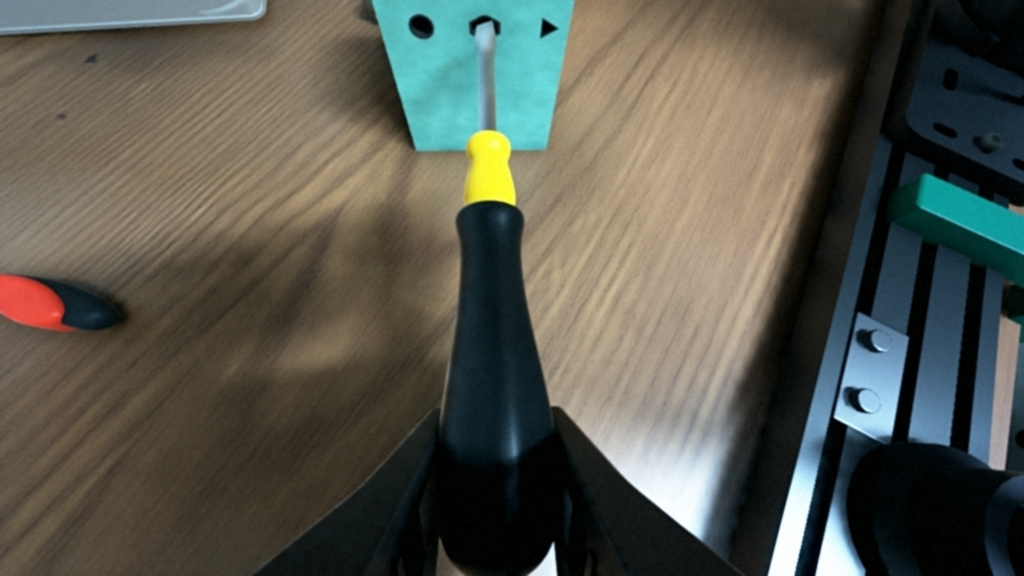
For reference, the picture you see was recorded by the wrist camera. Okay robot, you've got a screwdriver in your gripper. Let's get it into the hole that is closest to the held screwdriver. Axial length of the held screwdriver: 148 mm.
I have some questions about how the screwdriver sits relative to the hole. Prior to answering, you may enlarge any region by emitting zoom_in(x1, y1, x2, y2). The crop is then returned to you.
zoom_in(390, 0, 540, 150)
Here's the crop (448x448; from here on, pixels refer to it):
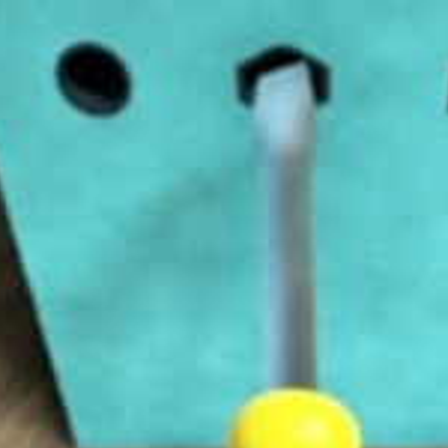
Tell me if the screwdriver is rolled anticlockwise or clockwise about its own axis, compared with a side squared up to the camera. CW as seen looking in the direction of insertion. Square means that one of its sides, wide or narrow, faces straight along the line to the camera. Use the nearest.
anticlockwise
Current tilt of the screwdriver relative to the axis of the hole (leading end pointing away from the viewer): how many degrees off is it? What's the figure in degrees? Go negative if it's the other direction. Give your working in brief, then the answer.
Leading end at (283, 72)
30 mm back along its center line: (289, 298)
If it were straight, that would be at (289, 290)
The difference has a component of 8.1 px away from the viewer
At about 8.38 px/mm, that's 8.1 / 8.38 = 1.0 mm
Its rear end leans asin(1.0 / 30) = 2° that way, so its leading end points toward the viewer
=> -2
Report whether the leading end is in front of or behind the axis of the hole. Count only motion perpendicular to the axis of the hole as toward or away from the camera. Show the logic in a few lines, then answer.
Leading end at (283, 72), hole at (283, 83)
Gap along the axis ≈ 8.4 mm
Pushed straight in, it lands at (282, 17)
Its miss has a component of 65.3 px toward the viewer
Scale that way ≈ 9.18 px/mm
Offset = 65.3 / 9.18 = 7.1 mm
=> in front
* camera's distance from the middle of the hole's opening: 15.5 cm
